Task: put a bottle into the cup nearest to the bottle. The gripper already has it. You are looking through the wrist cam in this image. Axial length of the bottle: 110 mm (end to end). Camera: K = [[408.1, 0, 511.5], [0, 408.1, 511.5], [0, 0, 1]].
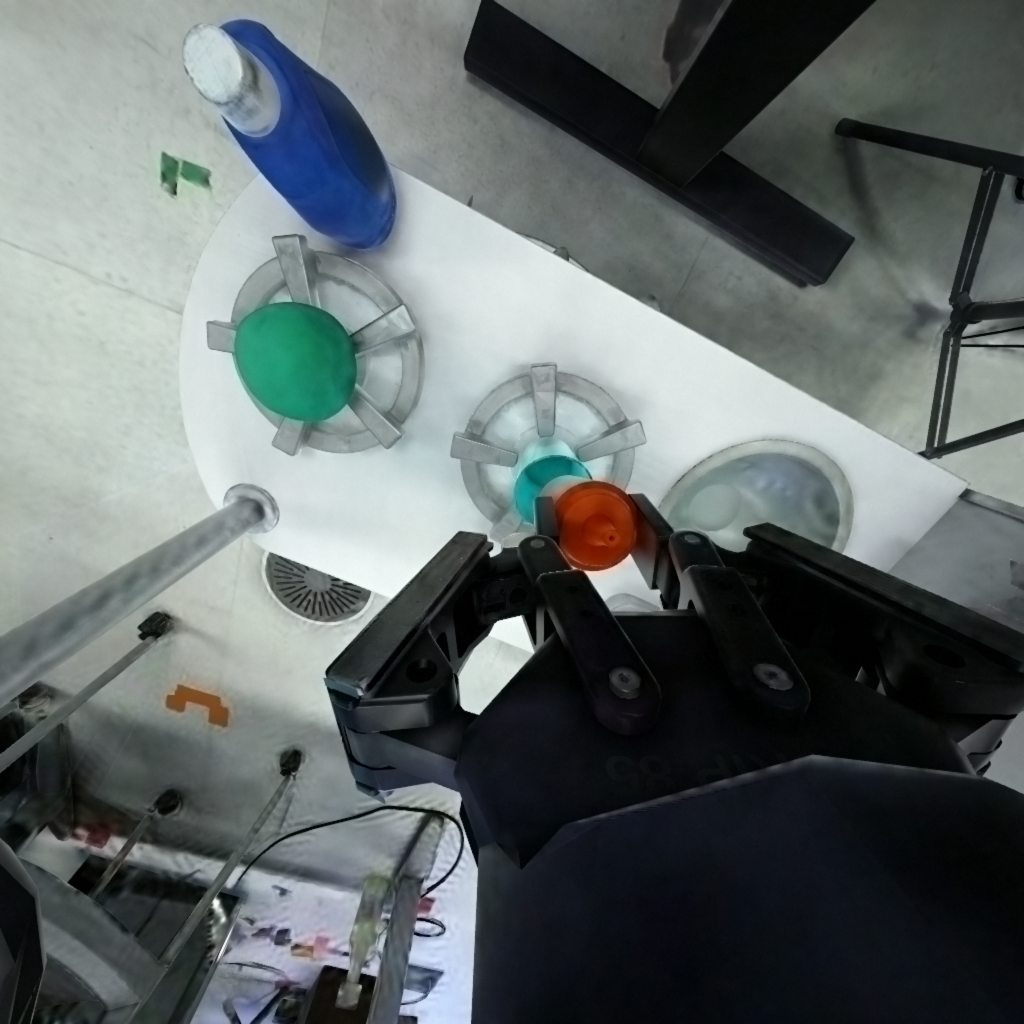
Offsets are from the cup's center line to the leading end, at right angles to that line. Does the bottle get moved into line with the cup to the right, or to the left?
left
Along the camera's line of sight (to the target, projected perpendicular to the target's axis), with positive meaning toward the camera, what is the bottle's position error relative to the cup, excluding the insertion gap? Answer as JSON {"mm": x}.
{"mm": -6.4}
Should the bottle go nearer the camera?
Yes
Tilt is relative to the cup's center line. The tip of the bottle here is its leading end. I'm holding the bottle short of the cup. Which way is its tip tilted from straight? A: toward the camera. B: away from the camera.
B
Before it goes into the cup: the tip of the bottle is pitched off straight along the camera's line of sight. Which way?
Away from the lens
